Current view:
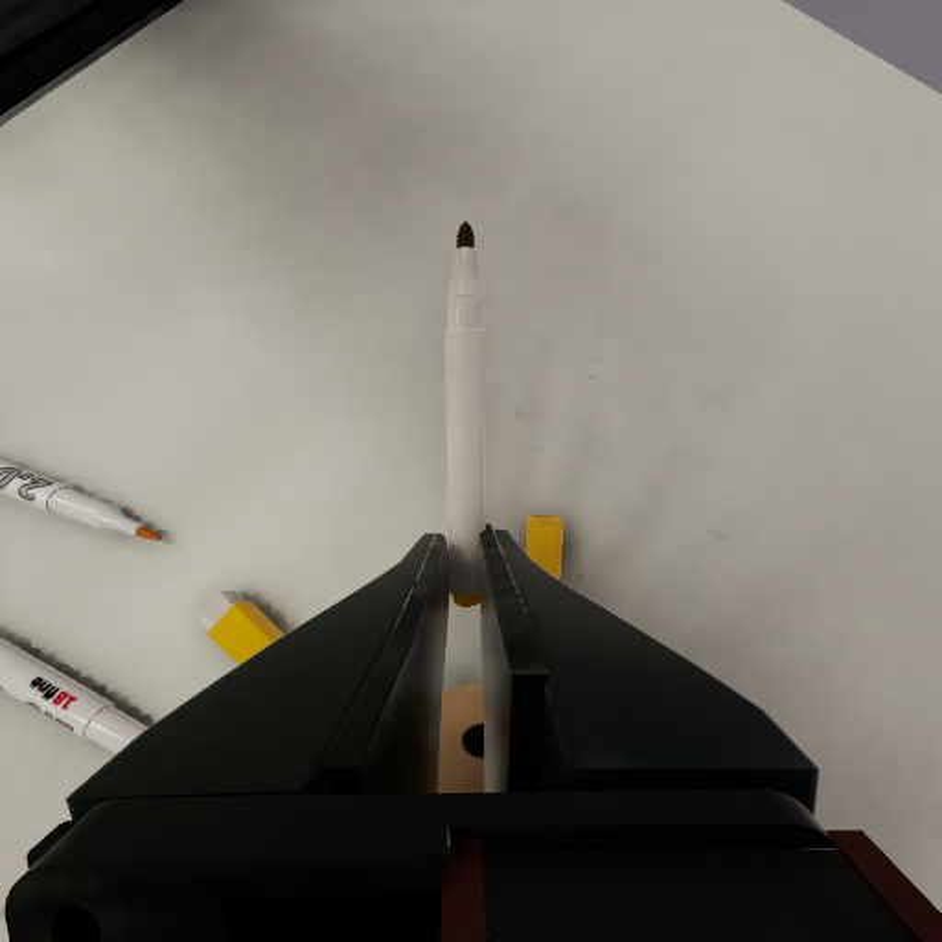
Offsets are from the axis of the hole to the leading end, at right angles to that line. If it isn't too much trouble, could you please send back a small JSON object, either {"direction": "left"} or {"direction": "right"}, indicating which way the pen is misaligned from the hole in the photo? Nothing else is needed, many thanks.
{"direction": "left"}
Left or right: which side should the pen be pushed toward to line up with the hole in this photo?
right
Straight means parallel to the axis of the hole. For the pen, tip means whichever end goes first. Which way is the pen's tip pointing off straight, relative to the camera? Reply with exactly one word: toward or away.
away
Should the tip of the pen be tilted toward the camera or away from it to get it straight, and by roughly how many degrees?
Toward the camera, 2.1°
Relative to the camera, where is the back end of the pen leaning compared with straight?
Toward the camera
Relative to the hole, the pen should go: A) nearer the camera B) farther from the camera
A
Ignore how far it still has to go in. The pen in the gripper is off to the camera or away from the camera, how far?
Away from the camera, 8.2 mm.
